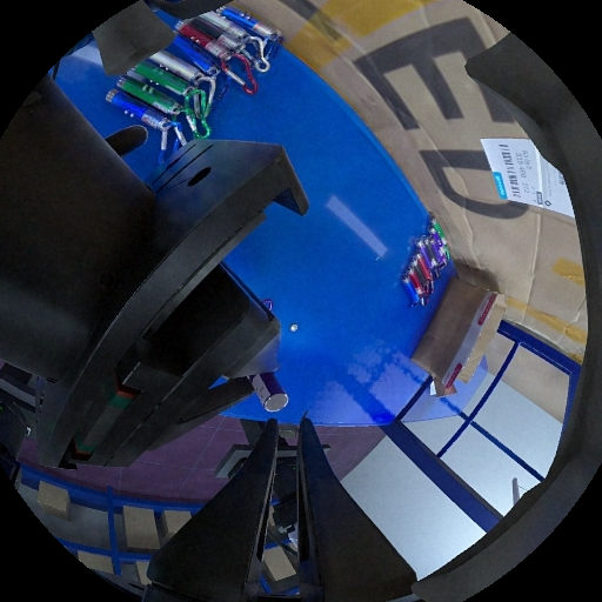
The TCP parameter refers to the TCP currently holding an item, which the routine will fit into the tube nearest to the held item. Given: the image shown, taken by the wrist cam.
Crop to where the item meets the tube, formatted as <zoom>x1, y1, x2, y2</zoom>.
<zoom>220, 370, 340, 490</zoom>
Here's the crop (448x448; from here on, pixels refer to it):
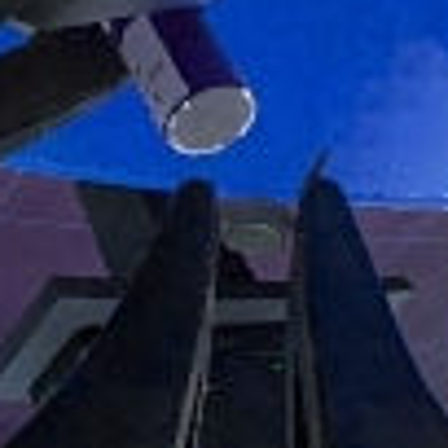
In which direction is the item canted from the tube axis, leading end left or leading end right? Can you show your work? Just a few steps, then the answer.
Leading end at [255, 216]
10 mm back along its center line: [250, 284]
If it were straight, that would be at [292, 279]
The difference has a component of 38.7 px left
At about 8.79 px/mm, that's 38.7 / 8.79 = 4.4 mm
Its back end leans asin(4.4 / 10) = 26° that way, so its leading end points right
=> Right
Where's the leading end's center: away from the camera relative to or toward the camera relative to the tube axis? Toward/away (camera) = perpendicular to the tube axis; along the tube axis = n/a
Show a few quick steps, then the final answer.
Leading end at [255, 216], tube at [212, 120]
Gap along the axis ≈ 13.5 mm
Pushed straight in, it lands at [212, 140]
Its miss has a component of 17.3 px away from the camera
Scale that way ≈ 4.69 px/mm
Offset = 17.3 / 4.69 = 3.7 mm
=> Away
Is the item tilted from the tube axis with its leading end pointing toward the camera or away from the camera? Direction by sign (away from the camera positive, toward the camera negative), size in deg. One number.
9
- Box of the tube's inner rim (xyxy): [172, 90, 250, 149]
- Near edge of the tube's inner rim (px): [199, 97]
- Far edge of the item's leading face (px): [264, 236]
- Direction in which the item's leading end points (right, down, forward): [0.02, -0.39, 0.92]
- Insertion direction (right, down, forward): [-0.45, -0.38, 0.81]
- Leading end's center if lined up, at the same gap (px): [256, 197]
